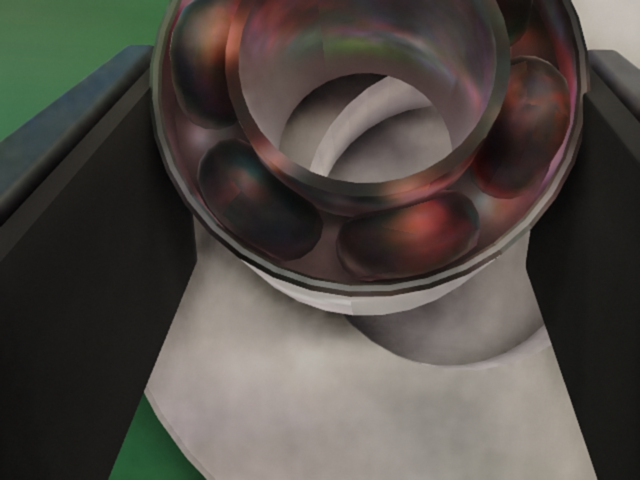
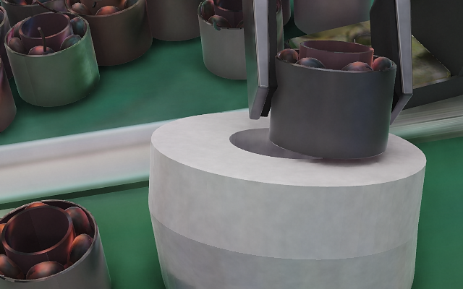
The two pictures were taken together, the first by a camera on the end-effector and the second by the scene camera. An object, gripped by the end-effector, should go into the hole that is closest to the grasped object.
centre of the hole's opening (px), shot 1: (460, 210)
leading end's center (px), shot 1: (364, 158)
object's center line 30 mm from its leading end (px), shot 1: (365, 83)
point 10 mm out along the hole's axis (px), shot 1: (470, 196)
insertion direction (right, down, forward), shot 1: [0.06, 0.14, 0.99]
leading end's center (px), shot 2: (327, 141)
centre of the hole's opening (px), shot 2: (287, 142)
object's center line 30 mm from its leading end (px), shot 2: (334, 64)
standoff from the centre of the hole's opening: 3 mm
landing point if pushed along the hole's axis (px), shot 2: (326, 148)
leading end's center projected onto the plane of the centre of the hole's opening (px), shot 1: (364, 163)
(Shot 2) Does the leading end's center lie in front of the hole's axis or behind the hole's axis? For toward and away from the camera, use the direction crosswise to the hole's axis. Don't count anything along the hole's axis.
in front
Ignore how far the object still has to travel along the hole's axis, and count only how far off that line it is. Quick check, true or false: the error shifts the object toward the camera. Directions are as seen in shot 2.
True
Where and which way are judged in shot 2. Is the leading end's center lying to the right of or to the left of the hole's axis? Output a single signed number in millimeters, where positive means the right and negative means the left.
+15
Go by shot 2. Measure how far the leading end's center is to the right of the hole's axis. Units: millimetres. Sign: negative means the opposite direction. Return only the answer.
+15
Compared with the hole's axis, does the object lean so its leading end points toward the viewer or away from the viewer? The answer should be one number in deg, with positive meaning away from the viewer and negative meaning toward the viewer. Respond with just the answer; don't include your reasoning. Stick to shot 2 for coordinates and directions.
+1
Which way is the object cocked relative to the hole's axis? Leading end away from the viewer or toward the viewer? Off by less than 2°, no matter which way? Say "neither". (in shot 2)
neither
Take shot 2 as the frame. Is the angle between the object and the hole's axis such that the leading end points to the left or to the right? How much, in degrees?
0°
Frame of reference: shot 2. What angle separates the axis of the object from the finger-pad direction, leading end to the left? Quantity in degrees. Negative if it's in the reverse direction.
0
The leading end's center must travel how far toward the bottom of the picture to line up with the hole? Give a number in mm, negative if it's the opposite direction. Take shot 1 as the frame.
+7
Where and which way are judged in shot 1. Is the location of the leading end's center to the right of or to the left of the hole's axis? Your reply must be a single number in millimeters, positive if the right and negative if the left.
-14
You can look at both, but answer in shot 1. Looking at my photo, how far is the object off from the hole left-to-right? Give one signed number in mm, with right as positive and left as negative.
-14 mm
